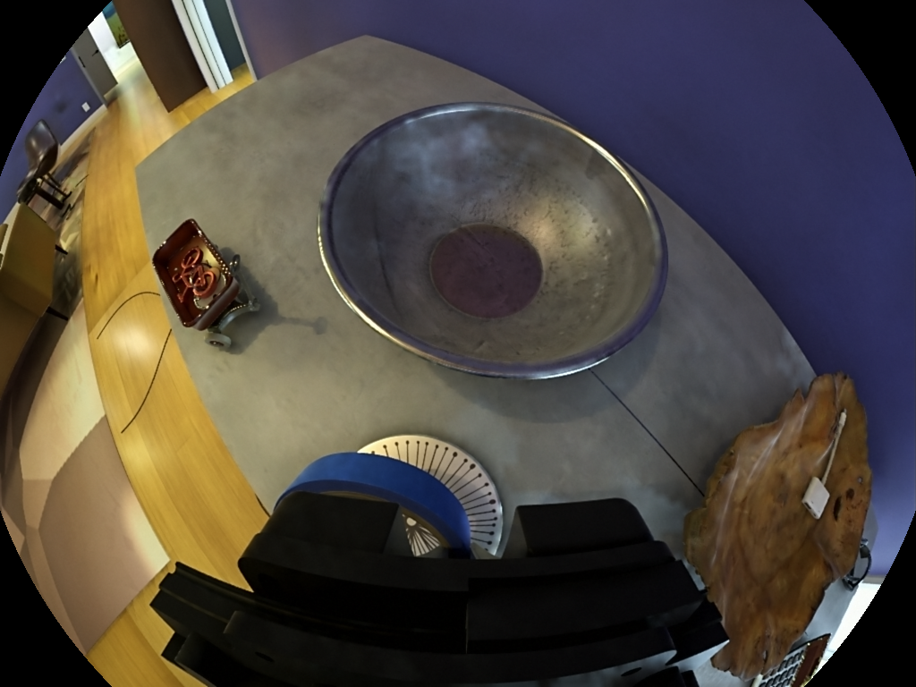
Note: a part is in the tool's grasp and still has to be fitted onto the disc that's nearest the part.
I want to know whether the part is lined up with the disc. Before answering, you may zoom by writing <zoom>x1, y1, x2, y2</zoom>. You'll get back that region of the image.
<zoom>210, 287, 610, 687</zoom>
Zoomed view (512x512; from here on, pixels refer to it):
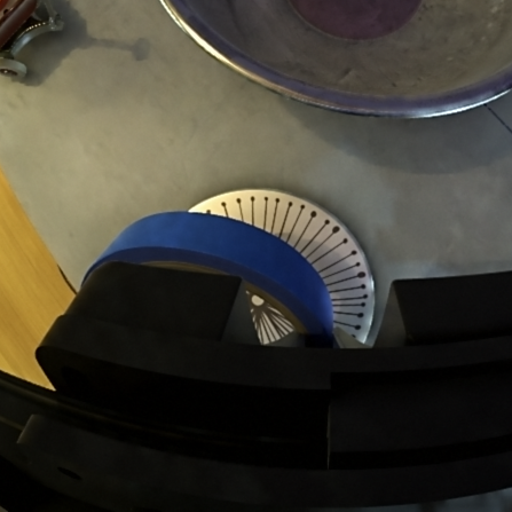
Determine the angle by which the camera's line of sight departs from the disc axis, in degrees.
12
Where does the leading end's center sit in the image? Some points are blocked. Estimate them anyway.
(211, 314)
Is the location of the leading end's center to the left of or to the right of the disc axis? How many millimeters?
16.0 mm left
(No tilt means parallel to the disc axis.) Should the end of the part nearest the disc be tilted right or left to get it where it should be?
left
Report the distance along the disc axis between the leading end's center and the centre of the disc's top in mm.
Hard to tell when looking along the axis: about 8 to 29 mm. A side view would help.
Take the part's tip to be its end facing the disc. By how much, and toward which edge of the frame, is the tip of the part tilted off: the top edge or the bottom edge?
28° toward the top edge
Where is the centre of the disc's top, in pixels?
(257, 300)
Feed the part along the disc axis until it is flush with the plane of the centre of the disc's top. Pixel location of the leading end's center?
(222, 303)
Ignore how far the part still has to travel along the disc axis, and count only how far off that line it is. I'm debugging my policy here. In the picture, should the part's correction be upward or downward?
Upward
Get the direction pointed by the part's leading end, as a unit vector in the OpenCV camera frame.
[0.02, -0.15, 0.99]
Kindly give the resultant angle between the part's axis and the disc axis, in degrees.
28
